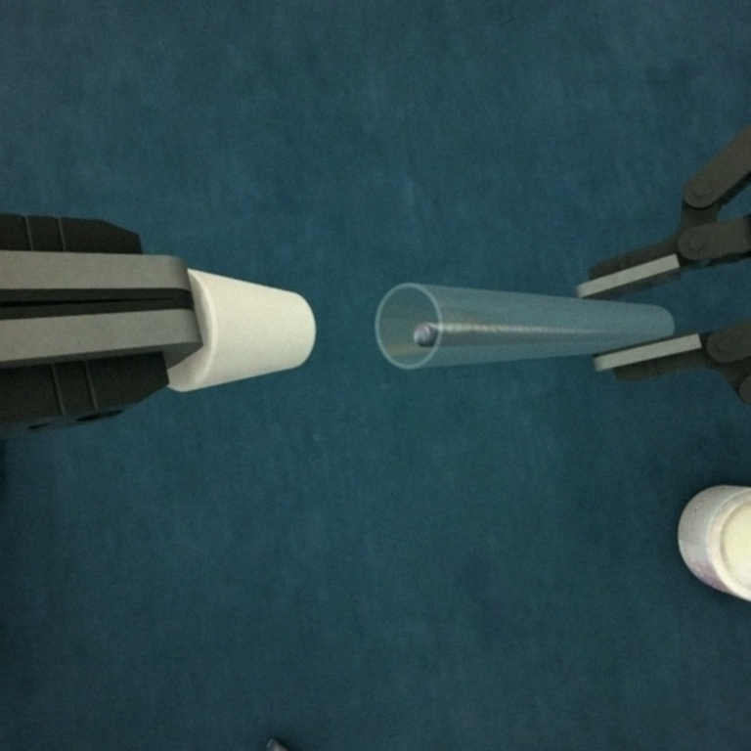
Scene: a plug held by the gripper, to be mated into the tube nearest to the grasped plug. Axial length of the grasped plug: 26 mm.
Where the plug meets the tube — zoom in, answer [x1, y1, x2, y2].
[120, 150, 460, 490]
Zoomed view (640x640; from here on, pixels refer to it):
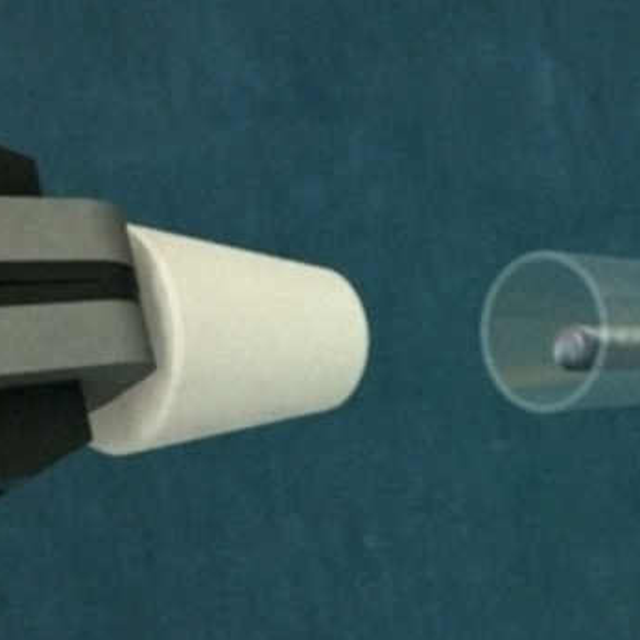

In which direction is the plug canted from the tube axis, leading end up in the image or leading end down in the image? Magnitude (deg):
0°

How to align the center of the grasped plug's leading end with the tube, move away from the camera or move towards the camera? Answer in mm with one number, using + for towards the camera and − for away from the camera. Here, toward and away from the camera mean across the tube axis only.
1.9

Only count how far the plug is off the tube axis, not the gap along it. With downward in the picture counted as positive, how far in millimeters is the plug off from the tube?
+0.7 mm

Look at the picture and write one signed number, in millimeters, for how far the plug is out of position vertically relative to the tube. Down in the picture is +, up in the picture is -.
+0.7 mm
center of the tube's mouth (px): (539, 332)
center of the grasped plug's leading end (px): (322, 339)
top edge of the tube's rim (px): (539, 259)
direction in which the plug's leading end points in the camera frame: [0.64, -0.06, 0.77]
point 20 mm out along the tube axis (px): (433, 332)

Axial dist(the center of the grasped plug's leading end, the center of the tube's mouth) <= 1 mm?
no
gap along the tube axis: 35.3 mm
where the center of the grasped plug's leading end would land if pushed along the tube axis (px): (527, 337)
